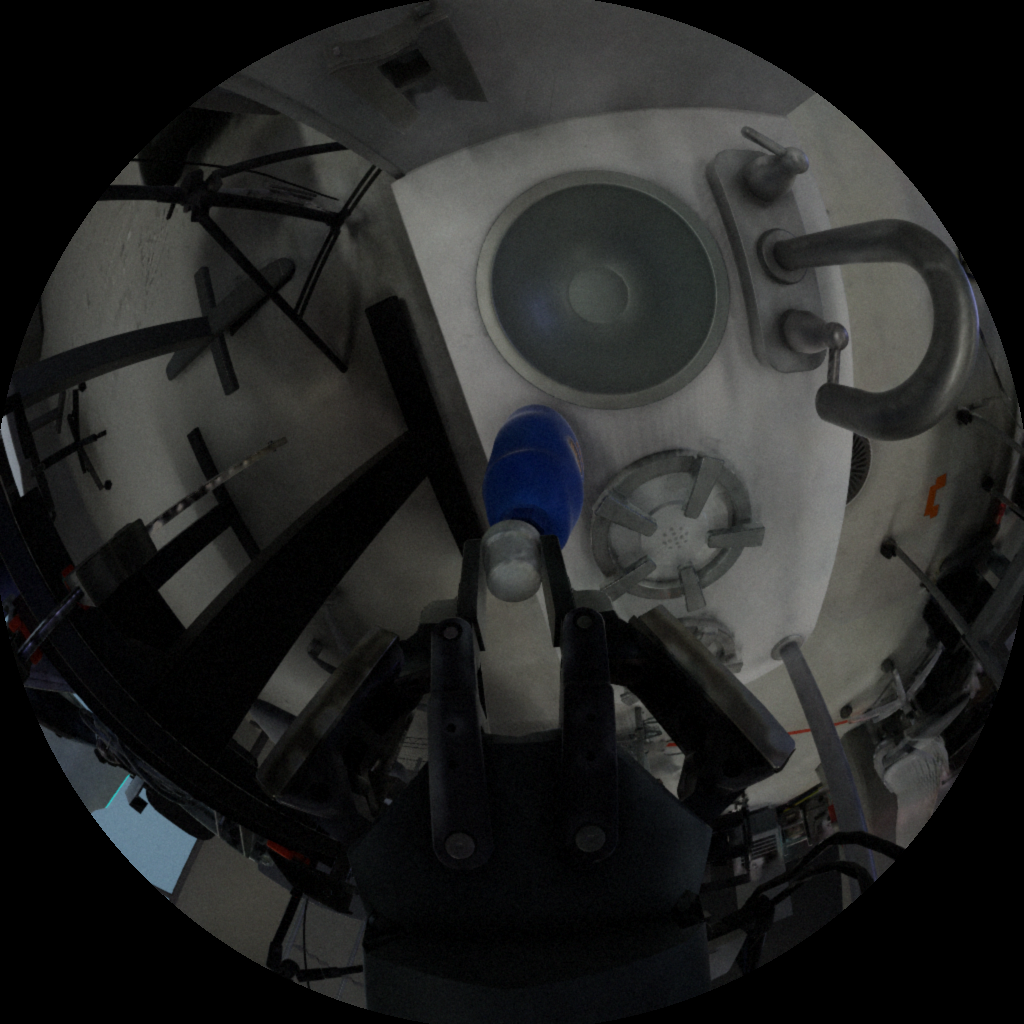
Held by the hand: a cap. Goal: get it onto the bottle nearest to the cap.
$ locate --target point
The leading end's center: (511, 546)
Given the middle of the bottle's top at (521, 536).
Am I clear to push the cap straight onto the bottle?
No. Tilt the cap's back end 11° left and 4° away from the camera, pivoting on its leading end. Move the cap 3.2 mm right. Then slide it straight on.
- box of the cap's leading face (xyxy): [480, 519, 542, 570]
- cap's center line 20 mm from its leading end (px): (514, 577)
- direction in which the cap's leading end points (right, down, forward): [-0.05, -0.47, 0.88]
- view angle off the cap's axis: 34°
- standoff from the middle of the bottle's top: 8.1 mm
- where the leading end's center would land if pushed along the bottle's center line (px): (514, 535)
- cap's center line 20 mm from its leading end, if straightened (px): (503, 577)
